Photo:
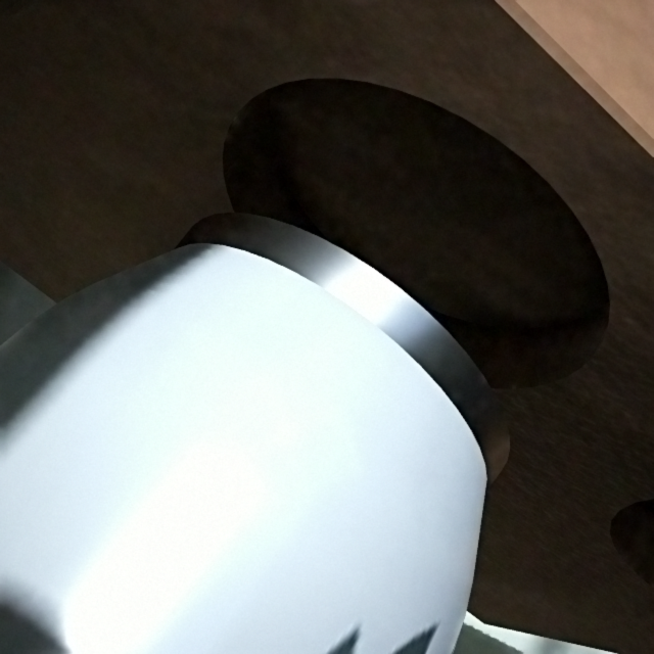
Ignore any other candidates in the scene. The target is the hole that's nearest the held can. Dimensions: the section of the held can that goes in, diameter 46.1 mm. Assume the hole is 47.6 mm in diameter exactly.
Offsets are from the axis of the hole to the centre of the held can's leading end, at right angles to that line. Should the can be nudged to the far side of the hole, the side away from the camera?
No

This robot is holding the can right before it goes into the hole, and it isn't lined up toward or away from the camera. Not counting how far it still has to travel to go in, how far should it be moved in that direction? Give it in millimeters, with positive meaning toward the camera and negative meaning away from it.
+3 mm

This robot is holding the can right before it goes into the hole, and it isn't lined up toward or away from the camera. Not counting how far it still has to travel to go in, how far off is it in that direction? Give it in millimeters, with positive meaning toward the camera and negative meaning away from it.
-3 mm

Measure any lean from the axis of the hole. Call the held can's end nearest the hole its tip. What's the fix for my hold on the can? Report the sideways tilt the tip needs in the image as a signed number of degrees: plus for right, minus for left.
-5°
